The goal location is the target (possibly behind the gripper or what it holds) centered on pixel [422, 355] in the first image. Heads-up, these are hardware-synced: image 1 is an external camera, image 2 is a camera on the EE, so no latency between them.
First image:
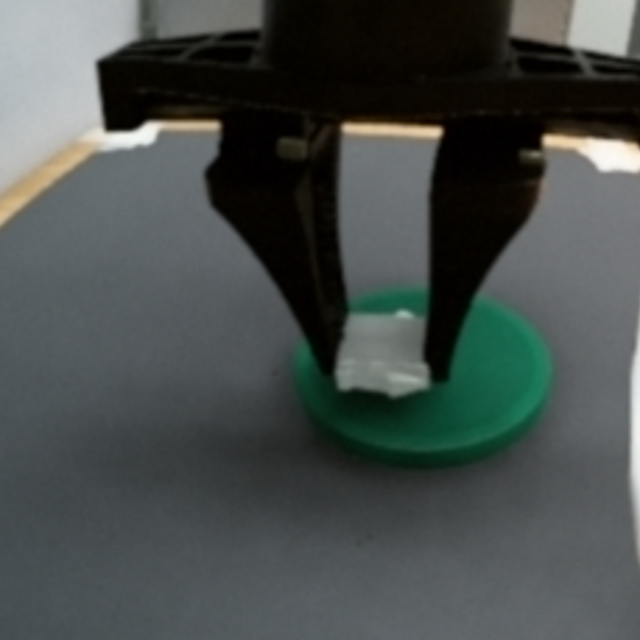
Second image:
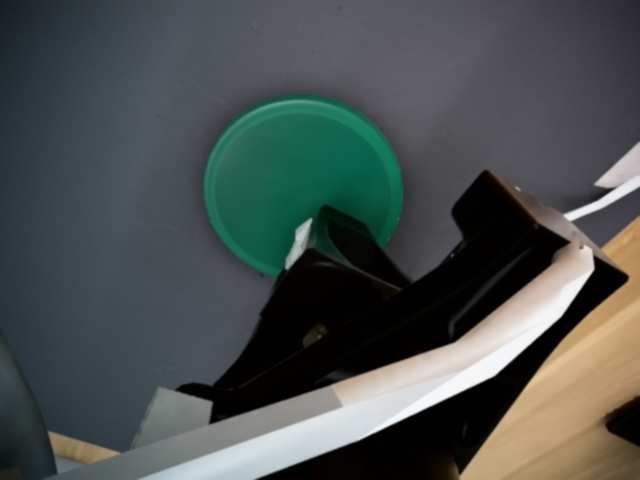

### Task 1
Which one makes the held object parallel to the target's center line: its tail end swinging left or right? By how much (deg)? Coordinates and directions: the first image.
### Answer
0.5° right
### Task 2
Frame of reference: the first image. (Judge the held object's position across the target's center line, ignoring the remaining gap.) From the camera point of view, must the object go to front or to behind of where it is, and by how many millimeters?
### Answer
To behind, 15.9 mm
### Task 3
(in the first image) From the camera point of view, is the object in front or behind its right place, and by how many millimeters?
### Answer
In front, 15.9 mm
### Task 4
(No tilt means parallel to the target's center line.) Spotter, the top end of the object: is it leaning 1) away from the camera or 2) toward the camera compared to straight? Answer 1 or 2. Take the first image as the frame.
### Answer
2
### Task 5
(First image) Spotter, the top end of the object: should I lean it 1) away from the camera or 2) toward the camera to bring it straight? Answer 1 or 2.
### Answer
1
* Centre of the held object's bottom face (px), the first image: x=387, y=361
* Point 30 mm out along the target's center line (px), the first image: x=422, y=277
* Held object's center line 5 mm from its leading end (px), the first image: x=386, y=349
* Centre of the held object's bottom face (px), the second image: x=325, y=248
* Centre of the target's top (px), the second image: x=302, y=203
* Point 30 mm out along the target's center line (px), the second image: x=296, y=239
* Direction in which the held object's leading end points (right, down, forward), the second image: [-0.02, -0.55, 0.83]
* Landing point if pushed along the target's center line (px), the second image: x=325, y=235
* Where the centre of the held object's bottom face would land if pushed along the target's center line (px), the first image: x=389, y=387
